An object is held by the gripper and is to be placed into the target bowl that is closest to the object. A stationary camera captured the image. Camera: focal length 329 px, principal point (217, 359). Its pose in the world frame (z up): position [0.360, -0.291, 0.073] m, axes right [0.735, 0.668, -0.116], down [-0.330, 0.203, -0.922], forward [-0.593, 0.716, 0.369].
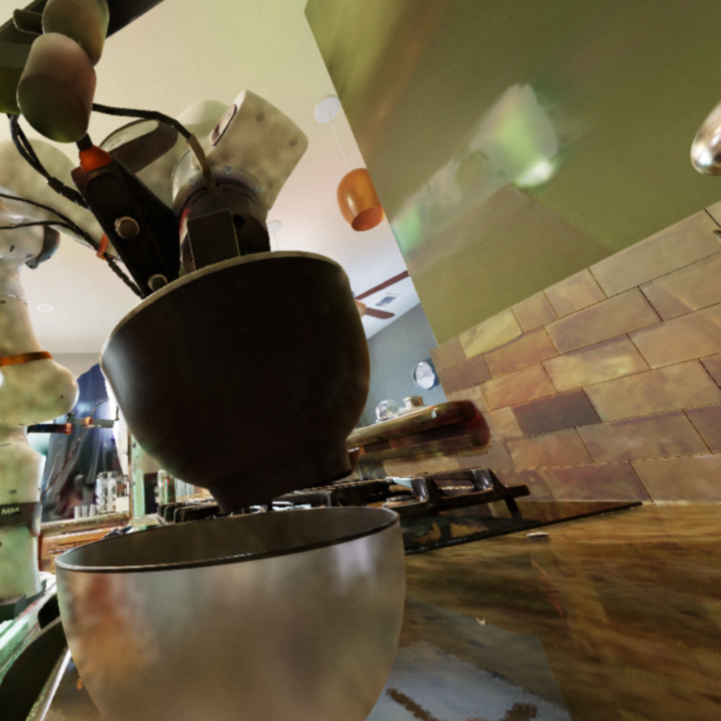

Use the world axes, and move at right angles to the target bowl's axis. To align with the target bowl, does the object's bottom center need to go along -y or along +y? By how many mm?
9.5 mm -y
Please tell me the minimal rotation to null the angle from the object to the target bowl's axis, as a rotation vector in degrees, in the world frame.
[-7, 10, 0]
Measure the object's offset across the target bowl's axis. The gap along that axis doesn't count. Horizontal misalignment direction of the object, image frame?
right
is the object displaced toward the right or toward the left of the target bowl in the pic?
toward the right
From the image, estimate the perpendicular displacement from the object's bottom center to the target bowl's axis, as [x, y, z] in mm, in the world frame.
[-23.3, -9.5, 0.0]
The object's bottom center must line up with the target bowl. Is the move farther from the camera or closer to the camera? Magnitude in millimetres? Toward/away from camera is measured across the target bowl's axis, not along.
Can't tell exactly from this view: somewhere between 3.0 mm closer and 9.0 mm farther. I'd look again from closer, or from another side.
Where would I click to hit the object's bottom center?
(286, 491)
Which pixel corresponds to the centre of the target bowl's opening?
(227, 528)
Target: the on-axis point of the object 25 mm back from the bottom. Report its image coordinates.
(262, 428)
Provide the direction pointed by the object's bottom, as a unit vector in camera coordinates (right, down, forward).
[0.31, 0.87, -0.38]
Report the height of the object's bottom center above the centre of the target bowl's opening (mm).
10.9
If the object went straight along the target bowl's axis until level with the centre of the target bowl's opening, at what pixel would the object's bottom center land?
(292, 522)
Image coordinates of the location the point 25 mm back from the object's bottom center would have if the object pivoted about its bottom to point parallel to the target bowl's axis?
(274, 425)
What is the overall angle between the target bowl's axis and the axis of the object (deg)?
12
